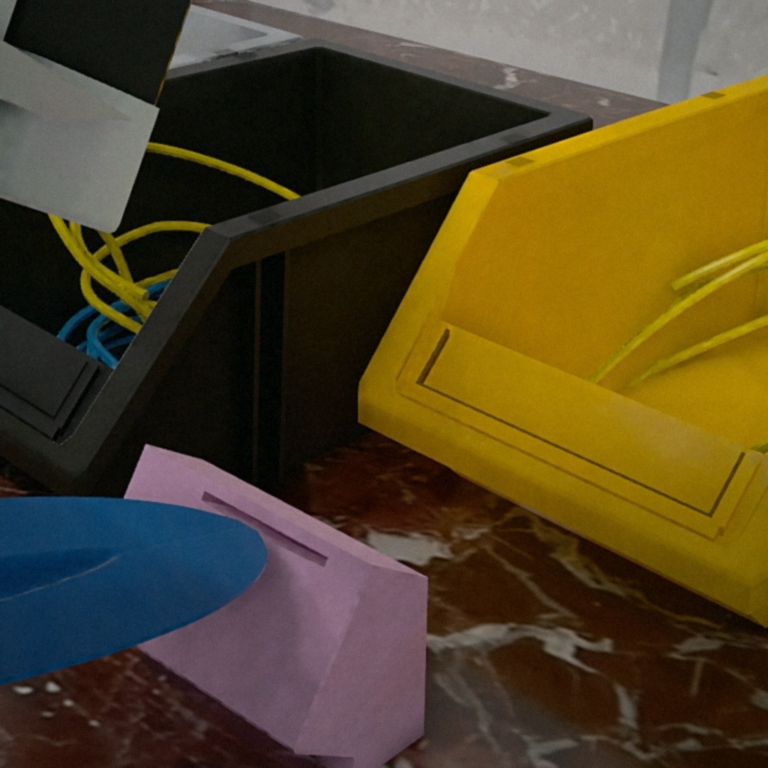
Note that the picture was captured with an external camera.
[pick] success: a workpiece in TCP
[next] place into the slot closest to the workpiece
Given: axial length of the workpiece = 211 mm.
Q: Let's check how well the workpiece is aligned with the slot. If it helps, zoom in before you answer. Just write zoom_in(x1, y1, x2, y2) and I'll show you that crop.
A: zoom_in(0, 260, 460, 720)
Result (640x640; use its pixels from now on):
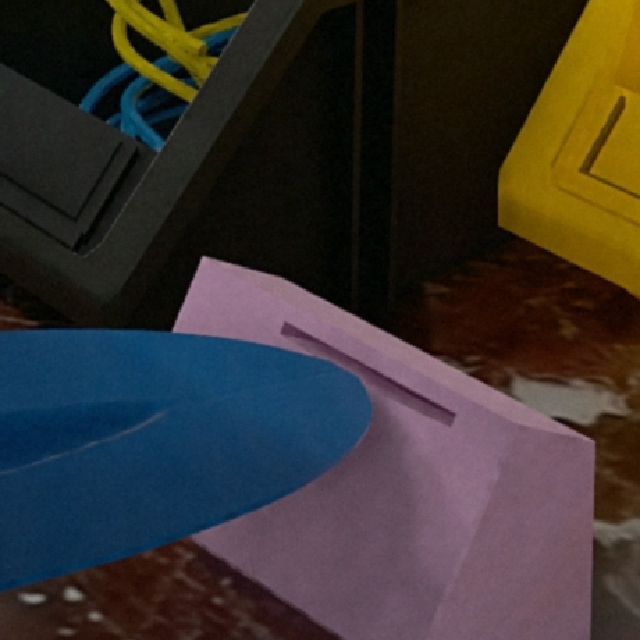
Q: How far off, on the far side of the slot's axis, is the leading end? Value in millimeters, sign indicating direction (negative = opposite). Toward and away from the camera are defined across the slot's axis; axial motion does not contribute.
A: -0.5
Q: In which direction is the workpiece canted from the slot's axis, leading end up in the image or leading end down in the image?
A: Up
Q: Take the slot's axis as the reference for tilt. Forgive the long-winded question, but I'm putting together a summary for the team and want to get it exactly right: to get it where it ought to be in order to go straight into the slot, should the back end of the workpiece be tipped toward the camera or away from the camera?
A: Toward
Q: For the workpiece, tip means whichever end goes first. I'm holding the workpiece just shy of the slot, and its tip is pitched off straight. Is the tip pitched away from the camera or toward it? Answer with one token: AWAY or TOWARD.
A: TOWARD
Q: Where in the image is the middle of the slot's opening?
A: (363, 374)
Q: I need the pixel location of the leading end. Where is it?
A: (343, 372)
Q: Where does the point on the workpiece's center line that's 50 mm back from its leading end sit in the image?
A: (38, 434)
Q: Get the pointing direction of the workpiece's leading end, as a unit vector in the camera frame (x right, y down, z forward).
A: [0.68, -0.08, 0.73]
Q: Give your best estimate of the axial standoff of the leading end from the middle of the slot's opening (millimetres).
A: 4.8 mm
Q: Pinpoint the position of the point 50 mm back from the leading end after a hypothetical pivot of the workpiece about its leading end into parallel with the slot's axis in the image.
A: (74, 309)
